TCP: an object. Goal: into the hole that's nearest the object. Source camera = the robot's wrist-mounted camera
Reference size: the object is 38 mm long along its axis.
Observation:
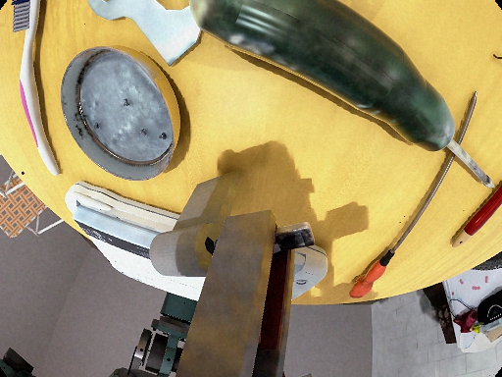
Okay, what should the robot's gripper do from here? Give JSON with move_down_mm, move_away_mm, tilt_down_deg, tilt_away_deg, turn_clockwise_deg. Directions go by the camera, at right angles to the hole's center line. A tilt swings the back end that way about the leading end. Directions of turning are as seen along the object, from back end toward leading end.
{"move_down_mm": -0.3, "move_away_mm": 4.3, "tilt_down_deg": 0, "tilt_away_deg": -5, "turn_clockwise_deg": 0}
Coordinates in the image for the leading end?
(220, 249)
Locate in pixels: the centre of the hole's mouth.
(214, 249)
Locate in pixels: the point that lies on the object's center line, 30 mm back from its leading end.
(291, 238)
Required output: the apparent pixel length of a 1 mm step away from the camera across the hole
1.4
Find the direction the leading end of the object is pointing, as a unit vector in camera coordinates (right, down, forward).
[-0.90, 0.25, 0.37]
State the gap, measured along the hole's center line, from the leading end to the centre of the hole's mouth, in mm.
6.7 mm
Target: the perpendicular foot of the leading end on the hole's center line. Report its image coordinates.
(226, 248)
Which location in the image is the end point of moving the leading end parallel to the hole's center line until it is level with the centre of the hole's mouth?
(208, 251)
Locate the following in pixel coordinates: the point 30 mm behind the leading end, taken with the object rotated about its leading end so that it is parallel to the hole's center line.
(289, 239)
